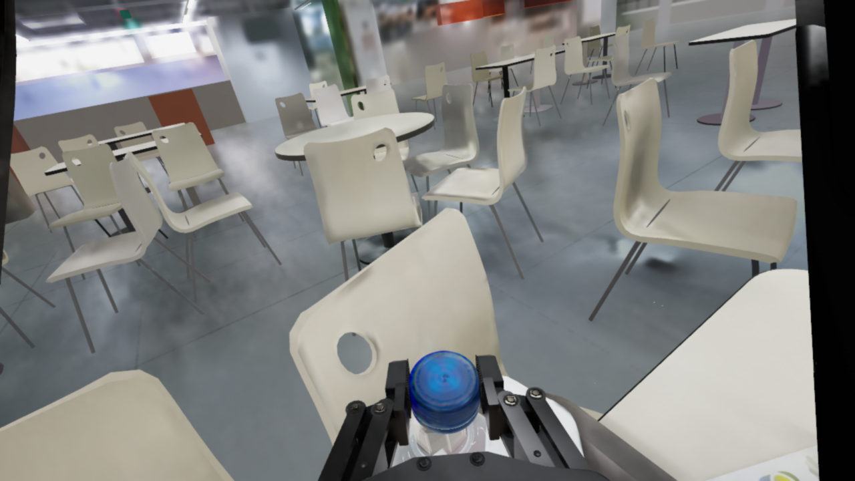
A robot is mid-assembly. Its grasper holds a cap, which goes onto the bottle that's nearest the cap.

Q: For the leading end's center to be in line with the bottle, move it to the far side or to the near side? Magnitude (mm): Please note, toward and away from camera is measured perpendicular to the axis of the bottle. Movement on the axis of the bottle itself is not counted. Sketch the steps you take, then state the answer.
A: Leading end at (445, 400), bottle at (436, 411)
Gap along the axis ≈ 10.6 mm
Pushed straight on, it lands at (448, 416)
Its miss has a component of 7.5 px to the near side
Scale that way ≈ 1.82 px/mm
Offset = 7.5 / 1.82 = 4.1 mm
So: Far side, 4.1 mm
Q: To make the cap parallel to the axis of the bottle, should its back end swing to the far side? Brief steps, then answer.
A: If it were straight, the cap would be seen about 40° from end-on
It's seen about 33° from end-on
Its back end leans 40 - 33 = 7° to the near side, so its leading end points to the far side
So: Yes
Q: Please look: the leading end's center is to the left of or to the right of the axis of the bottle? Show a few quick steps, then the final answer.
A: Leading end at (445, 400), bottle at (436, 411)
Gap along the axis ≈ 10.6 mm
Pushed straight on, it lands at (448, 416)
Its miss has a component of 10.8 px right
Scale that way ≈ 2.12 px/mm
Offset = 10.8 / 2.12 = 5.1 mm
So: Right
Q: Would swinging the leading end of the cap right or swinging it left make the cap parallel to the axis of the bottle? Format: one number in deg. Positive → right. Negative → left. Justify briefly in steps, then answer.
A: Leading end at (445, 400)
10 mm back along its center line: (444, 387)
If it were straight, that would be at (441, 385)
The difference has a component of 2.1 px right
At about 2.26 px/mm, that's 2.1 / 2.26 = 0.9 mm
Its back end leans asin(0.9 / 10) = 5° that way, so its leading end points left
So: 5
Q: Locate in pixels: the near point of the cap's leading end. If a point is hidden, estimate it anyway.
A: (452, 434)
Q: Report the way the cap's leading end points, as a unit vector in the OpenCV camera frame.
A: [0.06, 0.83, 0.56]
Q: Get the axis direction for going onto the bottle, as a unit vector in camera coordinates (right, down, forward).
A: [0.17, 0.87, 0.46]
